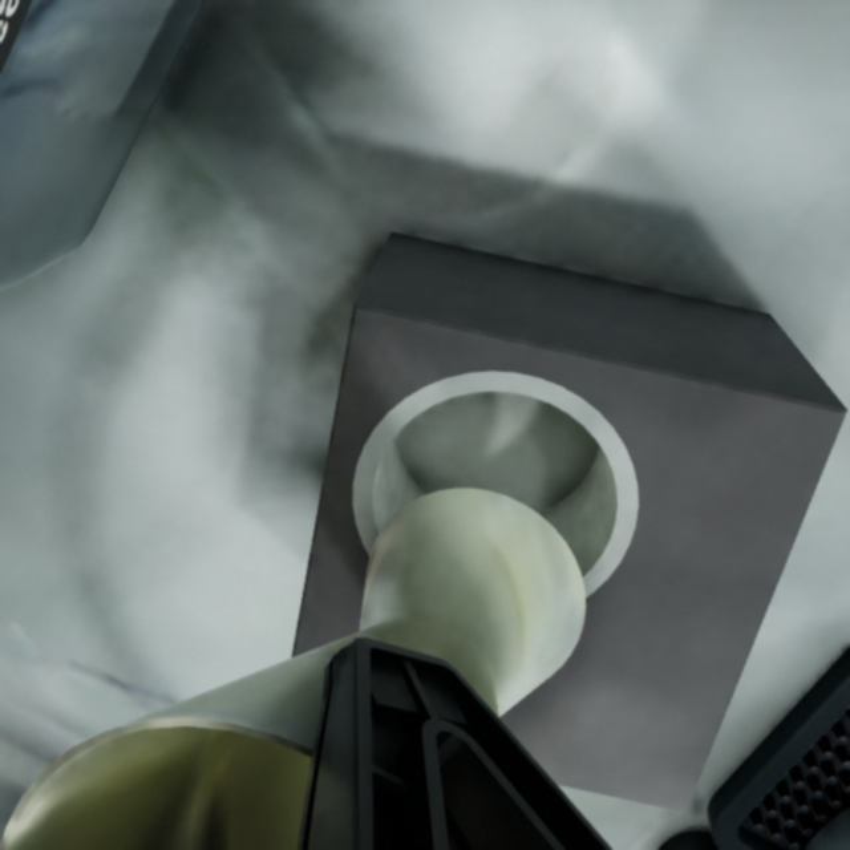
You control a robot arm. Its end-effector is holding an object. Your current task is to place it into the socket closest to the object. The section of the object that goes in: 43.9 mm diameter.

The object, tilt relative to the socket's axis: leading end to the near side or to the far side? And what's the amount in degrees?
far side, 7.1°
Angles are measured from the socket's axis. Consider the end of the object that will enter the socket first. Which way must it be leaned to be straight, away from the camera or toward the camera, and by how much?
Toward the camera, 7.1°
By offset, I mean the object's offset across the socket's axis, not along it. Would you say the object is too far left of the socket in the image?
Yes
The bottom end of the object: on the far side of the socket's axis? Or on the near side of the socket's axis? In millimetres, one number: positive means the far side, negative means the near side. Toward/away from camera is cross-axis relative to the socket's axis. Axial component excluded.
16.0
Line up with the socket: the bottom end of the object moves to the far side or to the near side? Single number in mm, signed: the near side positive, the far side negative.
16.0
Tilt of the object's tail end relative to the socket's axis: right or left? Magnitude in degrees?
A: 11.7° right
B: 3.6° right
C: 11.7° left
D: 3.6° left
C
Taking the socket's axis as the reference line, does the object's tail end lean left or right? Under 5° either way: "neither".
left
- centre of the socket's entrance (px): (493, 505)
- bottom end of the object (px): (473, 594)
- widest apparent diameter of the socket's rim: 245 px
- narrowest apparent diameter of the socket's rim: 216 px
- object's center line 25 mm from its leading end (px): (439, 654)
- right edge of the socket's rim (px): (617, 513)
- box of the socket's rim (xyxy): [373, 392, 617, 608]
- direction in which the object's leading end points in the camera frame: [0.28, -0.26, 0.93]
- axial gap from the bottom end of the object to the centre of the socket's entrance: 7.4 mm
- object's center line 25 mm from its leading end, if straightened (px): (467, 673)
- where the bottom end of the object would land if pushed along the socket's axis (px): (474, 574)
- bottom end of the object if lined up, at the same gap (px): (493, 523)
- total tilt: 13.6°
